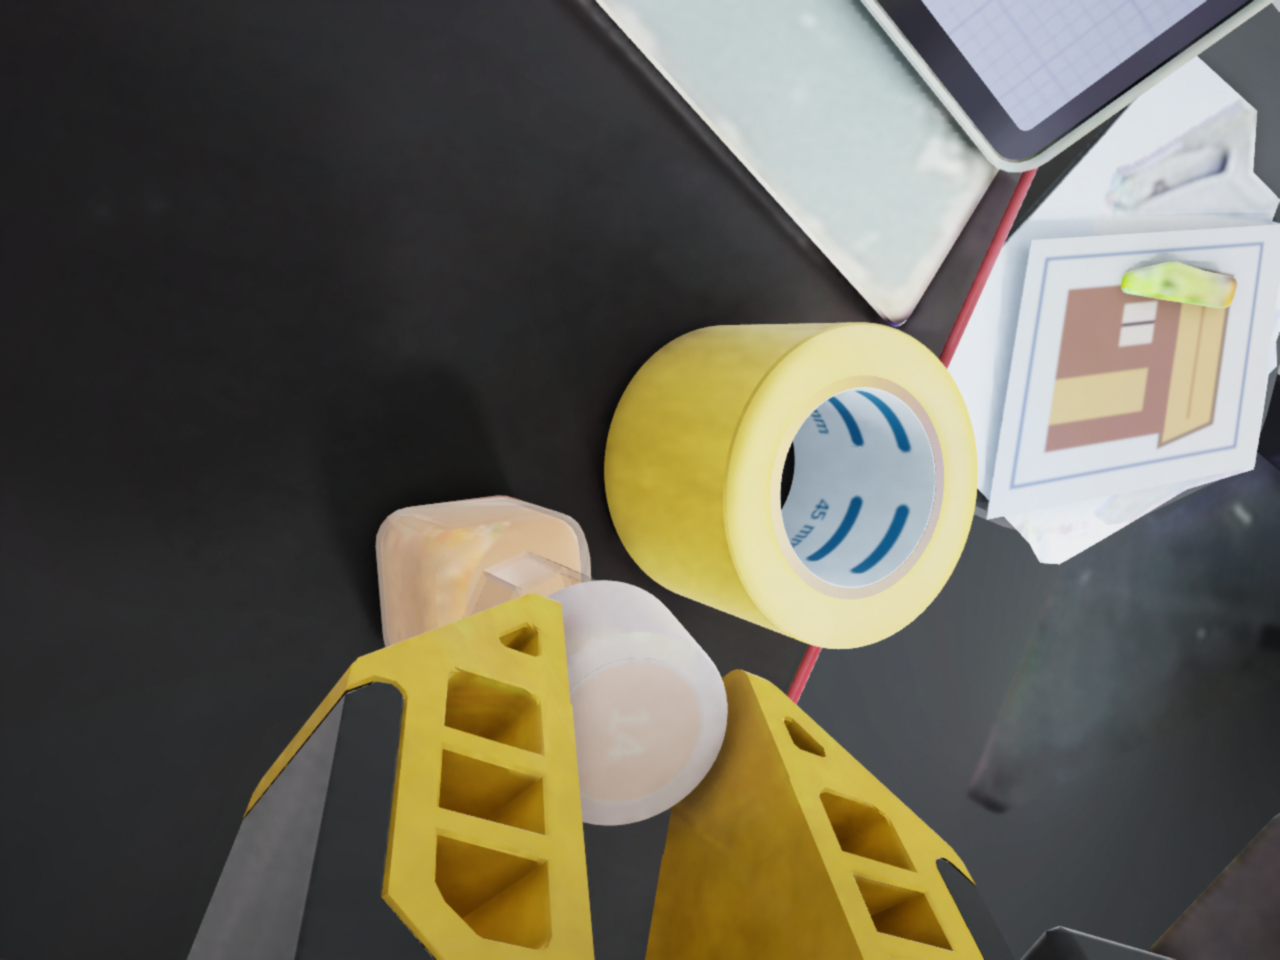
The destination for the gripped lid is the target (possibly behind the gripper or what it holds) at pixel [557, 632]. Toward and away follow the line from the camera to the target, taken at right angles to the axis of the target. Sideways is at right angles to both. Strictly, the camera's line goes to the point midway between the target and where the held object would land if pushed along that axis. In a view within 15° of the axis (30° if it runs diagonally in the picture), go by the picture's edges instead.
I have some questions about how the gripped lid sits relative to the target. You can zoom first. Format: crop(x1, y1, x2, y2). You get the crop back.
crop(290, 440, 680, 830)
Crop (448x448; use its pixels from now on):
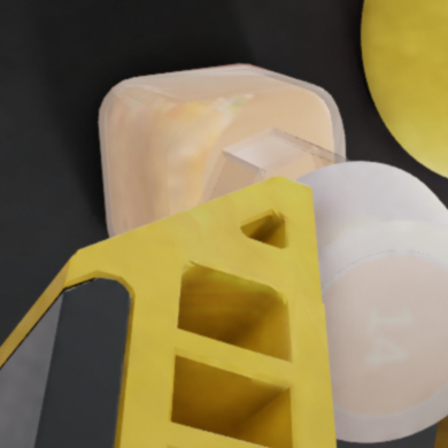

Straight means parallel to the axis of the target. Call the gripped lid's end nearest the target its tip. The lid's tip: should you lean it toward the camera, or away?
toward

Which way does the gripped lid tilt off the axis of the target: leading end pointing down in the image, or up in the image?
Up

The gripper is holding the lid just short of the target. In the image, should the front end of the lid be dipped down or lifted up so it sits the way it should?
down

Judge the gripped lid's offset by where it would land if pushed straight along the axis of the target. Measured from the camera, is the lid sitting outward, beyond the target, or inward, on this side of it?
Inward

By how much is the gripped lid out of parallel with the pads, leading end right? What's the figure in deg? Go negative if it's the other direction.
0

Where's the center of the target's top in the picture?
(307, 221)

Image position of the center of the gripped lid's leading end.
(347, 265)

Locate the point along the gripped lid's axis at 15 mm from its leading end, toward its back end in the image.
(380, 321)

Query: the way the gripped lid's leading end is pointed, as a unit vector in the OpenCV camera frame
[-0.30, -0.26, 0.92]

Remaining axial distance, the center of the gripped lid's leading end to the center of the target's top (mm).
26 mm

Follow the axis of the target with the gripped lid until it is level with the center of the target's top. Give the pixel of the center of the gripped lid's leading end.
(262, 217)

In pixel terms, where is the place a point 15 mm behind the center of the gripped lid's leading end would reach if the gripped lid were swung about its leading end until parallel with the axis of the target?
(407, 300)
